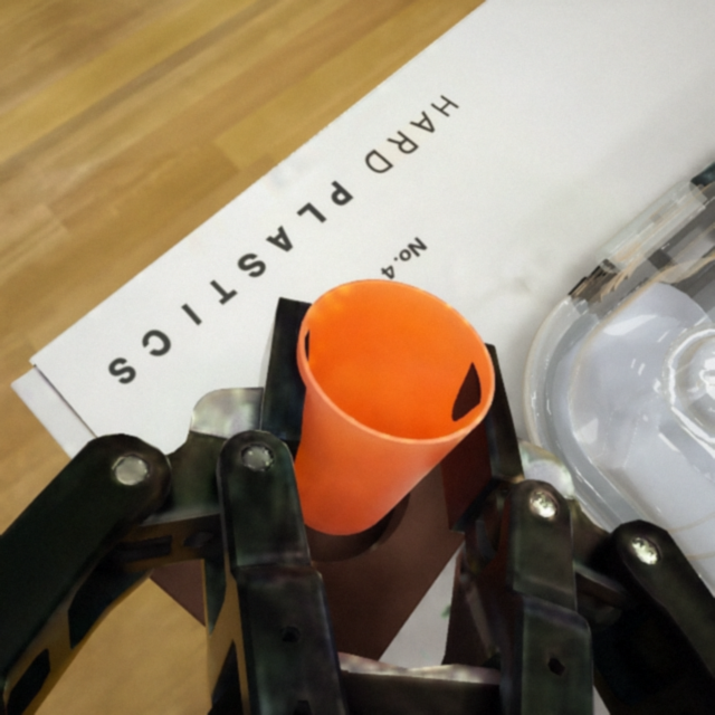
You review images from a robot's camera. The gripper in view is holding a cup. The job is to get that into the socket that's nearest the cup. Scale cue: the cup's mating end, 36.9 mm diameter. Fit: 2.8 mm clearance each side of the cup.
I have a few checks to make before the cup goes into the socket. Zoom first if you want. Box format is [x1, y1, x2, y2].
[170, 360, 500, 690]
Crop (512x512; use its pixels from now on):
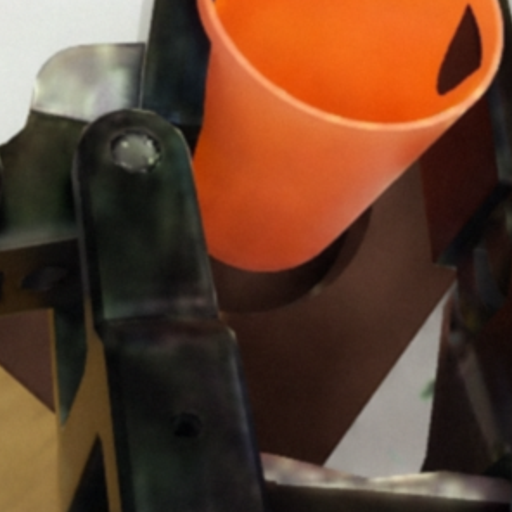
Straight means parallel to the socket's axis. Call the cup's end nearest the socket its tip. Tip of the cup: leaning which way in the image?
Left
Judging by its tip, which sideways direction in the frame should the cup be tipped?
Right
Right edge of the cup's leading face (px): [345, 197]
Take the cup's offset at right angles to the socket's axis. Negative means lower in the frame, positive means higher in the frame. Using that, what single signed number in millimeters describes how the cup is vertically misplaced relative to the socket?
-0.9 mm
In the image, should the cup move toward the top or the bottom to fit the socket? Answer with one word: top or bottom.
top
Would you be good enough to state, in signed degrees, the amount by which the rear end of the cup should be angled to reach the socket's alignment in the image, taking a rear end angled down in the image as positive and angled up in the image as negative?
+22°
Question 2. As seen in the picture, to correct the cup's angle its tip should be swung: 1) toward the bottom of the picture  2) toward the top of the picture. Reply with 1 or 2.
2
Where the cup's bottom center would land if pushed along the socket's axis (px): [254, 193]
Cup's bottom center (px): [256, 187]
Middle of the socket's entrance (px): [253, 187]
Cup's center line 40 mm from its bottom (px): [329, 46]
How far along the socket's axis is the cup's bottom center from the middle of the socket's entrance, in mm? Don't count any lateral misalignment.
Can't tell exactly when looking along the axis: roughly 0 to 16 mm. A look from the side would settle it.
